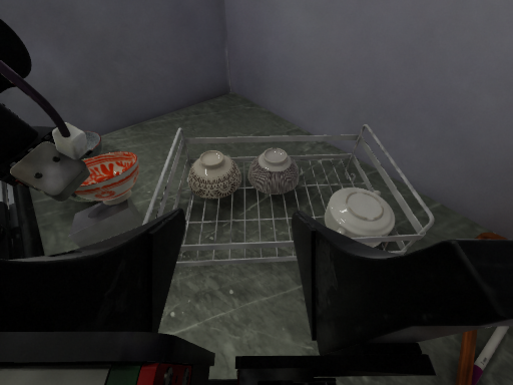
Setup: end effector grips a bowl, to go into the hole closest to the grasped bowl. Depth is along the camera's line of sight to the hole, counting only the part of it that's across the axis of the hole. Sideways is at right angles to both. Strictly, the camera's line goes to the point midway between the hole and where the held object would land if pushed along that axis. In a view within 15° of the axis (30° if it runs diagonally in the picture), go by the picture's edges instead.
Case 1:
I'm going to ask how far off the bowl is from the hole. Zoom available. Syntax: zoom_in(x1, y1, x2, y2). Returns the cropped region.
zoom_in(50, 140, 160, 250)
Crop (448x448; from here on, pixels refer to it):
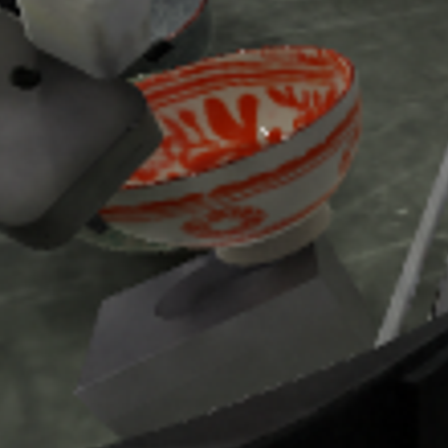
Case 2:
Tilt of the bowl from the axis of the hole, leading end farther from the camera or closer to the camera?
farther
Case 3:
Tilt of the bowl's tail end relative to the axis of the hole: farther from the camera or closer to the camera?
closer
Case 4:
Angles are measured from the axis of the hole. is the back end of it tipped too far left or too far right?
right
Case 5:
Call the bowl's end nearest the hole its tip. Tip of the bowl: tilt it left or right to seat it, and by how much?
Right by 4°
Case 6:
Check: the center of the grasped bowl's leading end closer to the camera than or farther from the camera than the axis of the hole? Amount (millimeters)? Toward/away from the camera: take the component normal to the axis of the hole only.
Unclear from this view: probably between 4.0 mm closer and 18.0 mm farther. A closer look or another angle would help.
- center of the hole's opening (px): (220, 279)
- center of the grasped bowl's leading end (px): (276, 232)
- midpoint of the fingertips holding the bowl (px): (119, 219)
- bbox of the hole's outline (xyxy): [154, 243, 283, 319]
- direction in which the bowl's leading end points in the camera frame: [0.08, 0.80, 0.59]
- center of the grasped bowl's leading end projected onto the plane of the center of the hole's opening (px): (284, 244)
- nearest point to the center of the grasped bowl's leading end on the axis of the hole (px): (211, 266)
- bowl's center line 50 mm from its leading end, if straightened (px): (209, 135)
